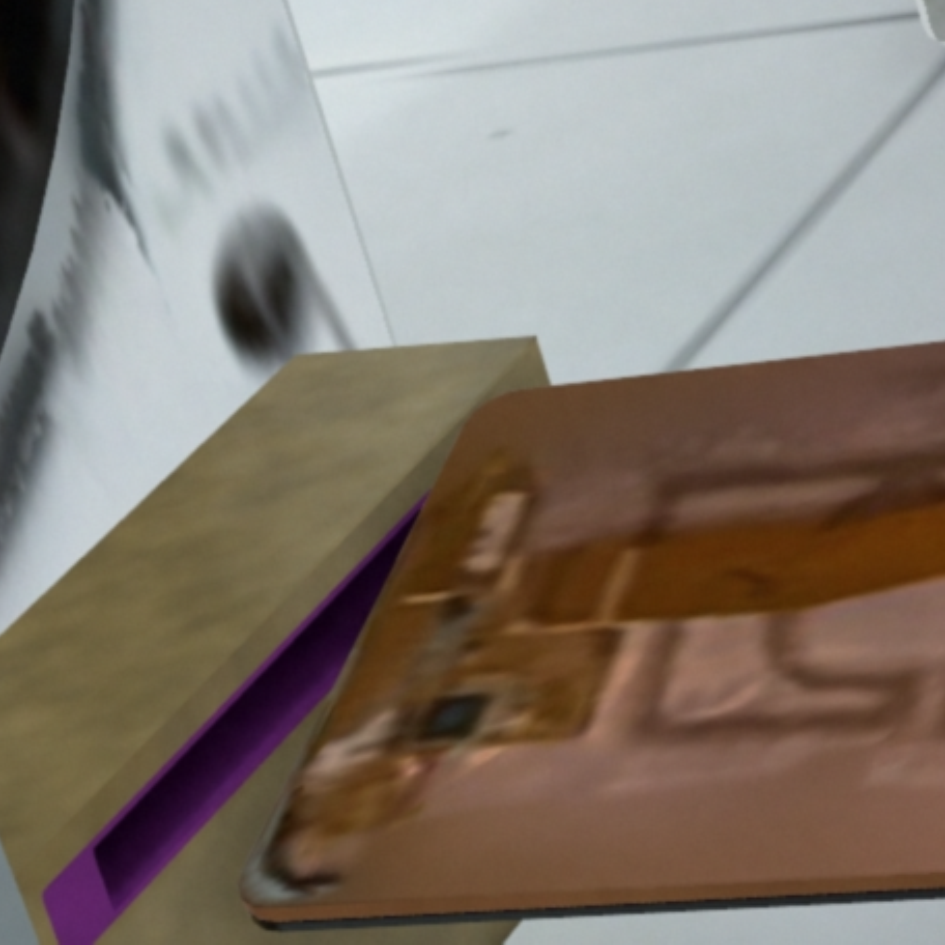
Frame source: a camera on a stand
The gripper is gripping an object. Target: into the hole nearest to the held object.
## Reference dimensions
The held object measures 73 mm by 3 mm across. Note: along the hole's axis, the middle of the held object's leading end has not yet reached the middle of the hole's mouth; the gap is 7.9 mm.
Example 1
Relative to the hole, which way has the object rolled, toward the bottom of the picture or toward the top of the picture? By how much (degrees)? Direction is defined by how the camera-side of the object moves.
down, 12 degrees

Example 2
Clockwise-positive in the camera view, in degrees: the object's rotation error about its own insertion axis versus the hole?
-12°

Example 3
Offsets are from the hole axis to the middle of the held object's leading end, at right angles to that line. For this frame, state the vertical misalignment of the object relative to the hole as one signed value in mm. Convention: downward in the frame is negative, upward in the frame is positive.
+1.8 mm

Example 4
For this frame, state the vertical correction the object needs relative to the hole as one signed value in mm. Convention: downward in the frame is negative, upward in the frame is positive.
-1.8 mm

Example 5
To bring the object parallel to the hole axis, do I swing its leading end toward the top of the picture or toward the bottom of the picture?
up

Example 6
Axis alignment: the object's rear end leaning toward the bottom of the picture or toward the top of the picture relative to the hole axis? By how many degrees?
up, 2 degrees

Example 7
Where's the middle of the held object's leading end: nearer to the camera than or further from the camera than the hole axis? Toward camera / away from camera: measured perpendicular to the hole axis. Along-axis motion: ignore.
nearer

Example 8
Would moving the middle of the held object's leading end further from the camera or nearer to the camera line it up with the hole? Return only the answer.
further

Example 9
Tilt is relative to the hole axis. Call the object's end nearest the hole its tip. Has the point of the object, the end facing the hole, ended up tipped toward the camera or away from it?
Toward the camera

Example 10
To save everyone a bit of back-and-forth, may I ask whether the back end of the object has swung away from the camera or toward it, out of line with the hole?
Away

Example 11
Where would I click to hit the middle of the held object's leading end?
(361, 648)

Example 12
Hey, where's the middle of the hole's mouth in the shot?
(303, 669)

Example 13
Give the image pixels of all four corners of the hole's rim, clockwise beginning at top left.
(471, 454), (489, 511), (114, 911), (91, 849)

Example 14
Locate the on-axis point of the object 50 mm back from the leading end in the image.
(854, 607)

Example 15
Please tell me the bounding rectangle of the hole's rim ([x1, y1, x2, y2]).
[91, 454, 489, 911]

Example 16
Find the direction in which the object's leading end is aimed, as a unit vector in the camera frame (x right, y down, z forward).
[-0.85, 0.09, 0.52]

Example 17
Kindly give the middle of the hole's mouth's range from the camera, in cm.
46.7 cm

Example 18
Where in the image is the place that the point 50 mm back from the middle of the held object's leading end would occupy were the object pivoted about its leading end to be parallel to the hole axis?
(842, 630)

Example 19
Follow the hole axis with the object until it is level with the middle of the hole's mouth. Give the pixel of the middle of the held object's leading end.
(291, 651)

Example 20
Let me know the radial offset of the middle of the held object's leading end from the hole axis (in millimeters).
2.7 mm
